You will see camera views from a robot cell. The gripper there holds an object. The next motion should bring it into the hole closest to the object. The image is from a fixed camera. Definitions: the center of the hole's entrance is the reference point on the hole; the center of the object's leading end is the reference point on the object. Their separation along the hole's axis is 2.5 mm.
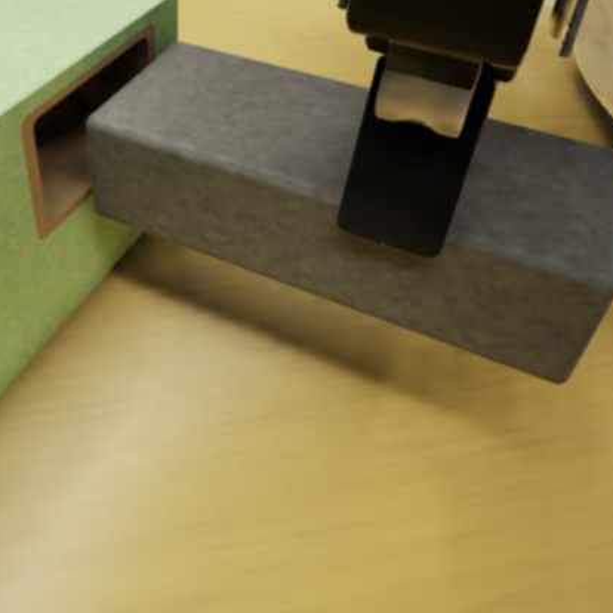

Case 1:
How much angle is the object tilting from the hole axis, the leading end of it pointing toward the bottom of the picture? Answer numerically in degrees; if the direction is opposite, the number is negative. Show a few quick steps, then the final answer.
Leading end at (135, 122)
50 mm back along its center line: (300, 172)
If it were straight, that would be at (298, 176)
The difference has a component of 3.8 px toward the top of the picture
At about 3.83 px/mm, that's 3.8 / 3.83 = 1.0 mm
Its tail end leans asin(1.0 / 50) = 1° that way, so its leading end points toward the bottom of the picture
Answer: 1

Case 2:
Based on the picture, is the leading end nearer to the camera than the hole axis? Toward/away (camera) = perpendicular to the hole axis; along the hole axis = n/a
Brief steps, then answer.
Leading end at (135, 122), hole at (99, 126)
Gap along the axis ≈ 2.5 mm
Pushed straight in, it lands at (127, 120)
Its miss has a component of 24.5 px further from the camera
Scale that way ≈ 1.75 px/mm
Offset = 24.5 / 1.75 = 14.0 mm
Answer: No

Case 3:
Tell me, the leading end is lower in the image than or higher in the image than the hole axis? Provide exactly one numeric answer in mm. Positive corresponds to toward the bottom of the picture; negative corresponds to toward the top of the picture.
-4.2

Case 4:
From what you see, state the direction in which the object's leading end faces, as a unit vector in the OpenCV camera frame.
[-0.90, -0.28, 0.34]

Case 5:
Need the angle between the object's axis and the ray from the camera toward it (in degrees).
63°

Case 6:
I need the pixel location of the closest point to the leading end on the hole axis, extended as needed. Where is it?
(107, 129)
